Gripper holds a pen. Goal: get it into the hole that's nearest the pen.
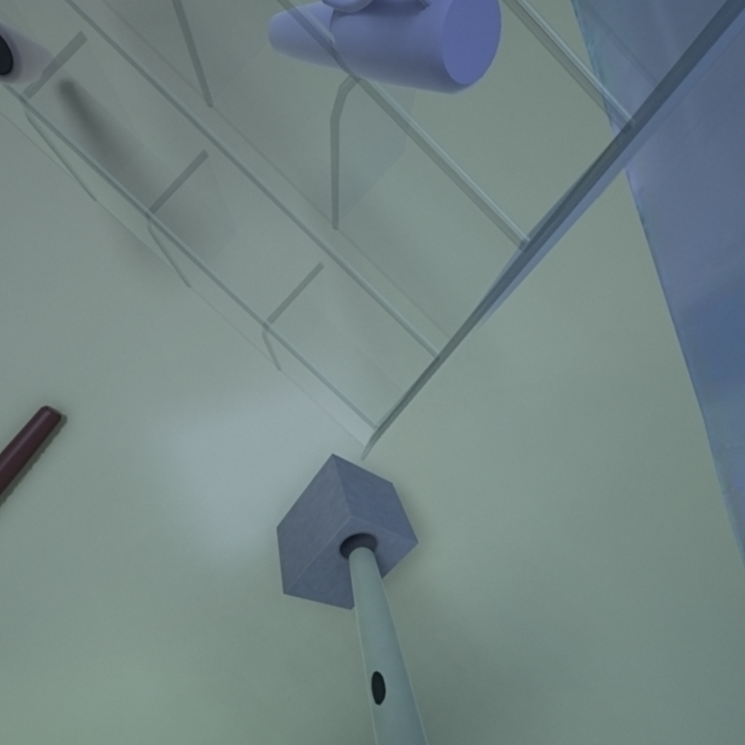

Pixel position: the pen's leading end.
(360, 555)

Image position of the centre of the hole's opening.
(358, 546)

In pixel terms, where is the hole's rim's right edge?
(377, 541)

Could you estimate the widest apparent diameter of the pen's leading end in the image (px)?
24 px

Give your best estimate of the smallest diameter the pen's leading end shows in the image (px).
19 px

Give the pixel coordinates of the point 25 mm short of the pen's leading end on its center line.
(369, 597)

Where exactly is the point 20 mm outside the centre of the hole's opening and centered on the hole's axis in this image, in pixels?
(370, 586)

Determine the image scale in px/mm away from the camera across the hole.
1.7

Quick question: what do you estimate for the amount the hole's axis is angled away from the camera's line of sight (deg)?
49°

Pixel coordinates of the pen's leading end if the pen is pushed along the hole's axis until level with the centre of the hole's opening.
(359, 550)

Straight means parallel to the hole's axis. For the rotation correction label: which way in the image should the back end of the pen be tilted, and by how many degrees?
Right, 3°

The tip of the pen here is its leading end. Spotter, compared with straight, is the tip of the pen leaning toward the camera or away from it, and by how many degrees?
Away from the camera, 13°

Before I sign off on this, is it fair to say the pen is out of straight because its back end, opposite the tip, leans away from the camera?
No

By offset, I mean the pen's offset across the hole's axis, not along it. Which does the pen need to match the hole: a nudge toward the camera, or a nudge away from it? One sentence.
It needs a nudge toward the camera.

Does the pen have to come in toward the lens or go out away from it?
in
